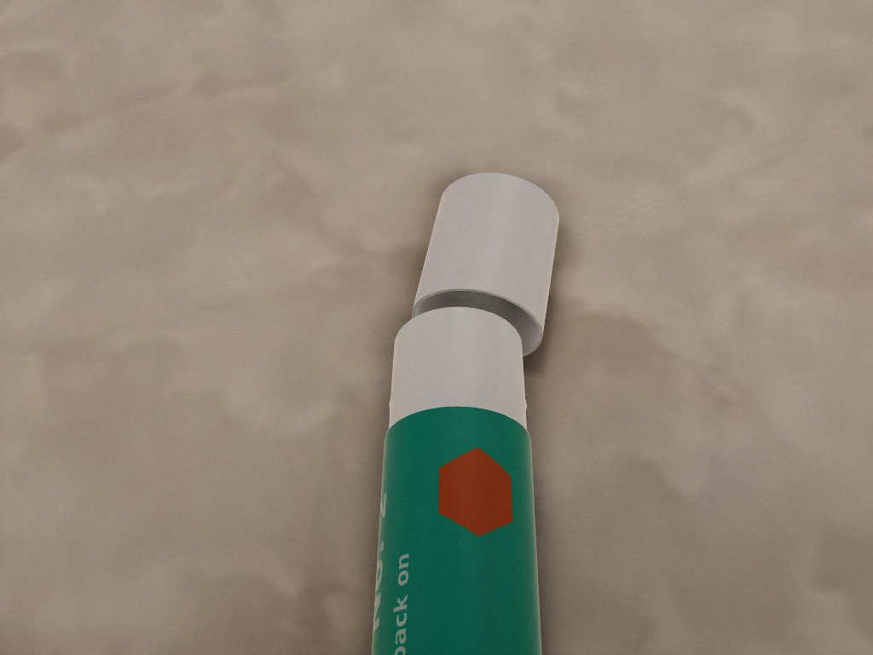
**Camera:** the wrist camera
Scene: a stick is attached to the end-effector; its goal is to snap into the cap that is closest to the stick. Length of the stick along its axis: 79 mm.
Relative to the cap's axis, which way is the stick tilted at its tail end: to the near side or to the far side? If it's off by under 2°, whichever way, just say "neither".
Near side
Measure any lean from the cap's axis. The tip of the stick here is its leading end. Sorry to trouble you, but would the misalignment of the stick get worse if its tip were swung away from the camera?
Yes
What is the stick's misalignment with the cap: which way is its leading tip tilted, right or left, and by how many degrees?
Left, 9 degrees
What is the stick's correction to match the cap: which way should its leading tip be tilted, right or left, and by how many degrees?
Right, 9 degrees
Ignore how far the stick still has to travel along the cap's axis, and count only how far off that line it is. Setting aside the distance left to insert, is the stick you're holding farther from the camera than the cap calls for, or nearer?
Nearer
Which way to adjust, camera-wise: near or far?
Far.
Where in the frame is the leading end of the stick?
[458, 344]
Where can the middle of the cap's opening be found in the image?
[476, 327]
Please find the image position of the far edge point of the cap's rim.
[469, 357]
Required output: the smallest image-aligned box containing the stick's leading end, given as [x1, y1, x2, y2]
[394, 305, 521, 379]
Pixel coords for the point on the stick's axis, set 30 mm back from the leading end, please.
[457, 547]
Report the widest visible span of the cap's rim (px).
124 px
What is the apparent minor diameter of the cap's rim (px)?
65 px
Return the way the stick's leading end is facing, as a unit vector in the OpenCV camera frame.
[0.02, -0.80, 0.60]
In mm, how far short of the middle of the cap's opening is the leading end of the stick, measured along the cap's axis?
5 mm
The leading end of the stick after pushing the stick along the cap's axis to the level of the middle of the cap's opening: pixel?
[464, 313]
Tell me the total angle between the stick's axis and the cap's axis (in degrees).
11°
